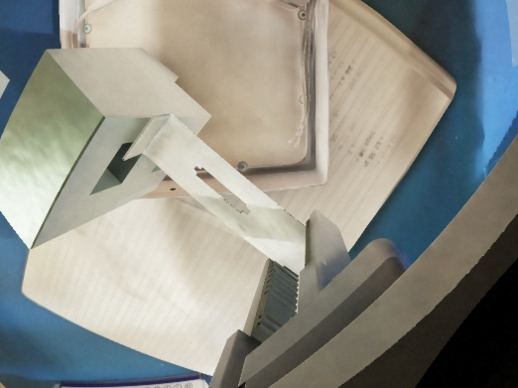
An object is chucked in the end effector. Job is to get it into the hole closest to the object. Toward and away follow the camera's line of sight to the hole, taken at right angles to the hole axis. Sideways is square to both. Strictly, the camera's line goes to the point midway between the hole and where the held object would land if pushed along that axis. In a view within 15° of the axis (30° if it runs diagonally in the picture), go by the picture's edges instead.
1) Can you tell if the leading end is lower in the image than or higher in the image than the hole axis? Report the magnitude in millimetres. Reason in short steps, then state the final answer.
Leading end at (147, 135), hole at (121, 166)
Gap along the axis ≈ 1.2 mm
Pushed straight in, it lands at (144, 132)
Its miss has a component of 39.6 px up in the image
Scale that way ≈ 2.74 px/mm
Offset = 39.6 / 2.74 = 14.5 mm
Answer: 14.5 mm higher
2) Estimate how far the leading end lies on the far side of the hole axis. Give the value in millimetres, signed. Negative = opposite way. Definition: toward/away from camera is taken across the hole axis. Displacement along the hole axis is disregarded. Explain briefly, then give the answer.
Leading end at (147, 135), hole at (121, 166)
Gap along the axis ≈ 1.2 mm
Pushed straight in, it lands at (144, 132)
Its miss has a component of 5.8 px towards the camera
Scale that way ≈ 0.88 px/mm
Offset = 5.8 / 0.88 = 6.6 mm
Answer: -6.6
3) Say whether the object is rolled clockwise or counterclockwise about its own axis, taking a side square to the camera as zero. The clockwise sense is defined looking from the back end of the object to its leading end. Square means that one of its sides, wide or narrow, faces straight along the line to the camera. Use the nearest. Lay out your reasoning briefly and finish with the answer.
Across its leading end, its midline runs from (132, 155) to (162, 114)
Square to the camera, that would run from (129, 155) to (164, 115)
So it's rolled about 21° counterclockwise
Answer: Counterclockwise
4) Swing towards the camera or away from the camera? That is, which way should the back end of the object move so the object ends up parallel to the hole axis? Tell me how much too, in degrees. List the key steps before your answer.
If it were straight, the object would be seen about 72° from end-on
It's seen about 76° from end-on
Its back end leans 76 - 72 = 4° away from the camera, so its leading end points towards the camera
Answer: 4° towards
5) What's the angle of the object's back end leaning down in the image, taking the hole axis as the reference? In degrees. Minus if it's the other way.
-1
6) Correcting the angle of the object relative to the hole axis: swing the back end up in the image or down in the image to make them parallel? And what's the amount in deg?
1° down
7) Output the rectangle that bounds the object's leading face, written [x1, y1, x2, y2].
[121, 113, 171, 159]
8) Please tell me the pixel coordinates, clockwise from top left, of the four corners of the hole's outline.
(122, 143), (152, 138), (121, 183), (89, 195)
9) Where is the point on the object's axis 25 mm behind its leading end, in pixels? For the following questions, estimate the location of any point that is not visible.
(199, 182)
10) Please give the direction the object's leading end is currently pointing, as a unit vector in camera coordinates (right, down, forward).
[-0.76, -0.65, -0.06]
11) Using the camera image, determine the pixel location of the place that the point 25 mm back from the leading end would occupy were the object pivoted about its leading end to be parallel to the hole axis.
(198, 183)
